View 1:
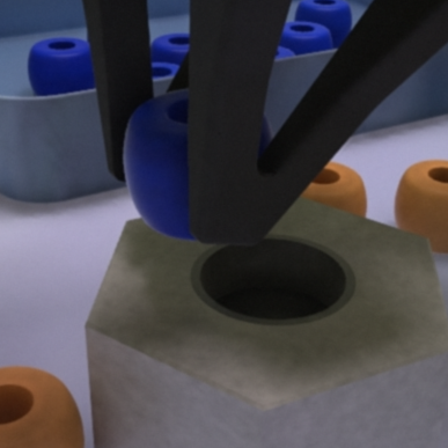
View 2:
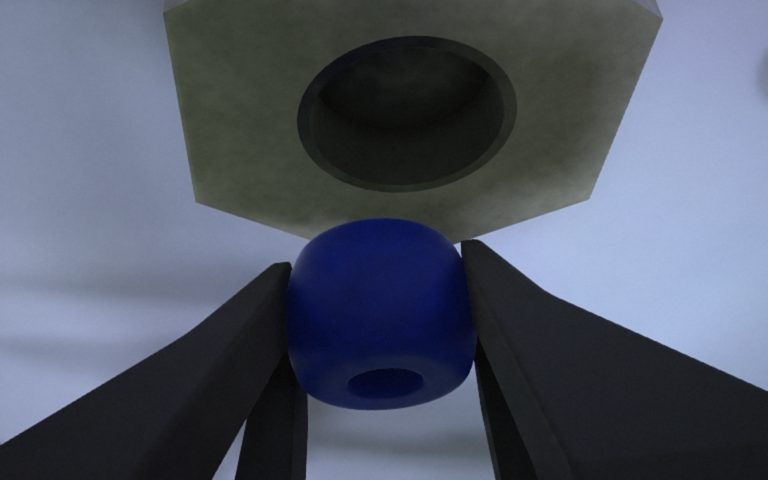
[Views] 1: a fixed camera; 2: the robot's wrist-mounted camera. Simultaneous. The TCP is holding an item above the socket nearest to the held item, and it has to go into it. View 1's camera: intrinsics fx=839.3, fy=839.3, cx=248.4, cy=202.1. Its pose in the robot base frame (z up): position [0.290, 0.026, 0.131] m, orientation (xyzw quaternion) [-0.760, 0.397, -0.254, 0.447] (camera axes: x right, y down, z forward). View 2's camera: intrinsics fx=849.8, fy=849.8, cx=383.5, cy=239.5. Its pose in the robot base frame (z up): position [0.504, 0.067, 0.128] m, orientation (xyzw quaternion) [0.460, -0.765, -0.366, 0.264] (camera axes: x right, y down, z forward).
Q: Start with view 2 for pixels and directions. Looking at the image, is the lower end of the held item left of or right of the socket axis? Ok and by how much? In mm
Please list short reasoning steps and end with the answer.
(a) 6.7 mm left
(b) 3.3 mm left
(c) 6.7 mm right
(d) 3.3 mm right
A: Leading end at [376, 255], socket at [407, 122]
Gap along the axis ≈ 15.7 mm
Pushed straight in, it lands at [370, 178]
Its miss has a component of 42.0 px left
Scale that way ≈ 6.25 px/mm
Offset = 42.0 / 6.25 = 6.7 mm
=> a

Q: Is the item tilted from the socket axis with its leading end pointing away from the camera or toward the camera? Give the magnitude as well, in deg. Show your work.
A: If it were straight, the item would be seen about 55° from end-on
It's seen about 60° from end-on
Its rear end leans 60 - 55 = 5° away from the camera, so its leading end points toward the camera
=> 5 degrees toward

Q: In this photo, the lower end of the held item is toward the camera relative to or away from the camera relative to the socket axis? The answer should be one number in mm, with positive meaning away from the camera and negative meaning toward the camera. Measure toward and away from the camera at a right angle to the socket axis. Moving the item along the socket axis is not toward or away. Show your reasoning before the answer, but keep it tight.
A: View 2: leading end at [376, 255], socket at [407, 122]
View 1: leading end at [204, 210], socket at [273, 276]
Let g be the gap along the axis, d the offset away from view 2's camera, and s the offset to the right in view 2
s ≈ -6.7 mm
In view 2 it looks 19.8 mm out along the axis: 0.72 g + 0.69 d + 0.02 s = 19.8
In view 1 it looks 12.0 mm out along the axis: 0.84 g - 0.33 d - 0.44 s = 12.0
Solving: g = 15.7 mm, d = 12.5 mm
=> 12.5
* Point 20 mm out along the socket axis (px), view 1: [277, 189]
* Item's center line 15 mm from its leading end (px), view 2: [382, 344]
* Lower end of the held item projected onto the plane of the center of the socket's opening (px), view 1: [203, 278]

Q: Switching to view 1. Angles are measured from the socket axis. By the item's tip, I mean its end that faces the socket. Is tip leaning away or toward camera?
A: away

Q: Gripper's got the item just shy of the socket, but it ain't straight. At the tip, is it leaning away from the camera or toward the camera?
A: Away
